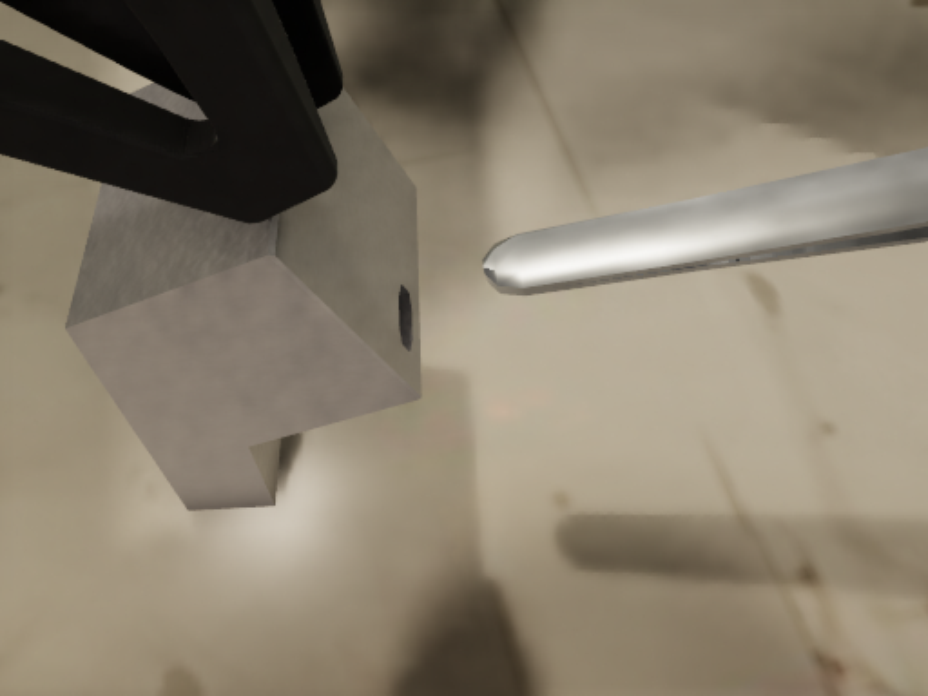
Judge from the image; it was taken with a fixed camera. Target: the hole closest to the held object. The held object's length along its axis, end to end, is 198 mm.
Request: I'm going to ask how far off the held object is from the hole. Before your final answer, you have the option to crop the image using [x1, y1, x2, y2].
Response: [340, 30, 830, 520]
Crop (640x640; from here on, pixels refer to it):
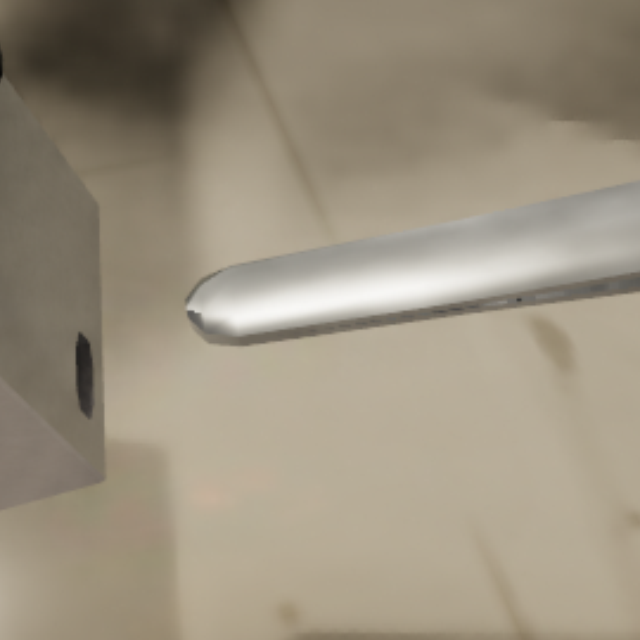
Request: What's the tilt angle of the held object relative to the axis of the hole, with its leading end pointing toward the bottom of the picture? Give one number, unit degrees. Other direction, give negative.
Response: -8
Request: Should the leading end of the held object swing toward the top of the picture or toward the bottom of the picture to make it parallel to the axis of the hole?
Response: down
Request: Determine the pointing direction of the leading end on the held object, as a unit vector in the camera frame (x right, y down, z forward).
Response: [-0.98, 0.16, 0.15]
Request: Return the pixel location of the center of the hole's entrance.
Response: (85, 375)
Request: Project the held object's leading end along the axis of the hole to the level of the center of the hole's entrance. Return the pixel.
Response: (75, 350)
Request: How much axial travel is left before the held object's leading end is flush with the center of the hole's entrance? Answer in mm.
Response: 16.0 mm
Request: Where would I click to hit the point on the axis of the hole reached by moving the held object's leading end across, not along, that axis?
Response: (198, 339)
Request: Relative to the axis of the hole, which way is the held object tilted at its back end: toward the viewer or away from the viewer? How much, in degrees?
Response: away, 9°
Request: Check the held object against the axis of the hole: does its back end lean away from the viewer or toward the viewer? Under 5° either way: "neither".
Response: away
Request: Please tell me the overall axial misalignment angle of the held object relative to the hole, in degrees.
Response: 12°
